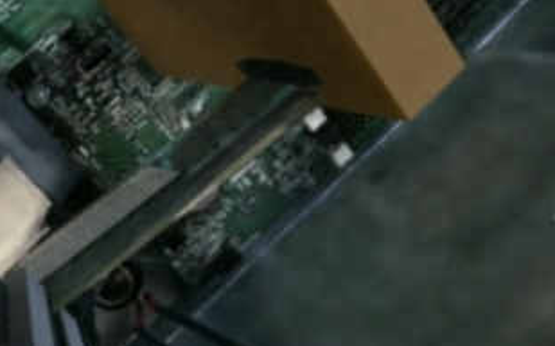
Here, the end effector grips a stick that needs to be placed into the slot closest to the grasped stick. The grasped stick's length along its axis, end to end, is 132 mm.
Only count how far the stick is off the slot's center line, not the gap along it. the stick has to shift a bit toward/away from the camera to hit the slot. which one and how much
away, 19 mm
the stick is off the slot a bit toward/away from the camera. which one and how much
toward, 19 mm
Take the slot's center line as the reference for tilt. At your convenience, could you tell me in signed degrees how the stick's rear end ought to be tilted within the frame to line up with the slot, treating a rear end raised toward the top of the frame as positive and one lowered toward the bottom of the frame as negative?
-5°
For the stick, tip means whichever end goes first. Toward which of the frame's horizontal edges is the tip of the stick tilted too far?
Toward the bottom edge
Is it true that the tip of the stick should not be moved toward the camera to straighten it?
Yes
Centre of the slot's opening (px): [273, 72]
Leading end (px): [284, 84]
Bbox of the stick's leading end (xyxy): [253, 72, 324, 100]
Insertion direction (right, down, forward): [0.73, -0.68, 0.05]
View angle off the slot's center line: 71 degrees
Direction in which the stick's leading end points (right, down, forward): [0.78, -0.62, -0.03]
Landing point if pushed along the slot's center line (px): [309, 61]
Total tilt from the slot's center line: 6 degrees
